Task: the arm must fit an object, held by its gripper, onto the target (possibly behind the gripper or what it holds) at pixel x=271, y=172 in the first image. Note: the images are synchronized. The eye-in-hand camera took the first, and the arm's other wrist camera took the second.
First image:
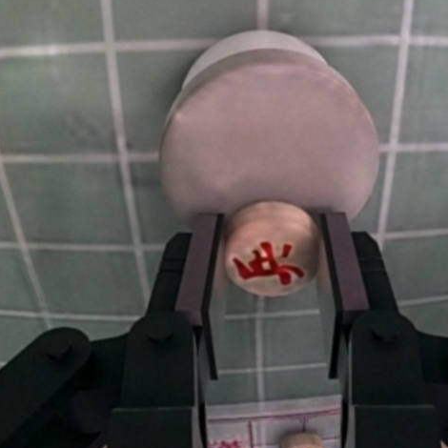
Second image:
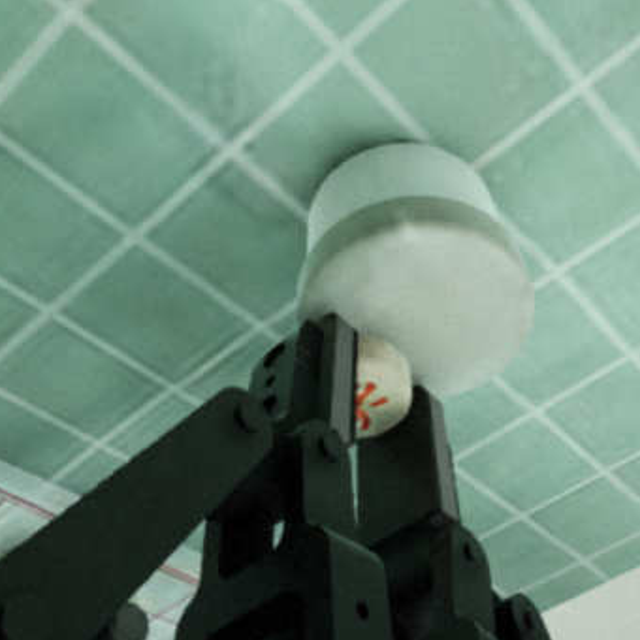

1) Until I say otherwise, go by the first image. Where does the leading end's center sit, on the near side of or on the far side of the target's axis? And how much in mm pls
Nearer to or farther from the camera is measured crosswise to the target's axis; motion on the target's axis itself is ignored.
far side, 18.8 mm
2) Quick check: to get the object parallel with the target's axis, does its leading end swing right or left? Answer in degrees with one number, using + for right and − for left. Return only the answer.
-5
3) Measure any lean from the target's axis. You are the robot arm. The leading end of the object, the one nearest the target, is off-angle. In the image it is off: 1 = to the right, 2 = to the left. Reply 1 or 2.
1
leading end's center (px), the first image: [271, 238]
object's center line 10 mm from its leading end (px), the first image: [272, 262]
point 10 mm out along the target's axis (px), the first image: [275, 194]
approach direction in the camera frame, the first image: [-0.12, -0.41, 0.90]
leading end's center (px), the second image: [357, 372]
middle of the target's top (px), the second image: [417, 326]
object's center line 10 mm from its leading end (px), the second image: [357, 402]
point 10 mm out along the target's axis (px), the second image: [422, 356]
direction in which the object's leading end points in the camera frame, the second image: [-0.01, -0.54, 0.84]
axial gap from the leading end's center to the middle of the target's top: 1.7 mm
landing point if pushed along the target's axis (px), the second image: [357, 367]
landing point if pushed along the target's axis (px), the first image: [271, 234]
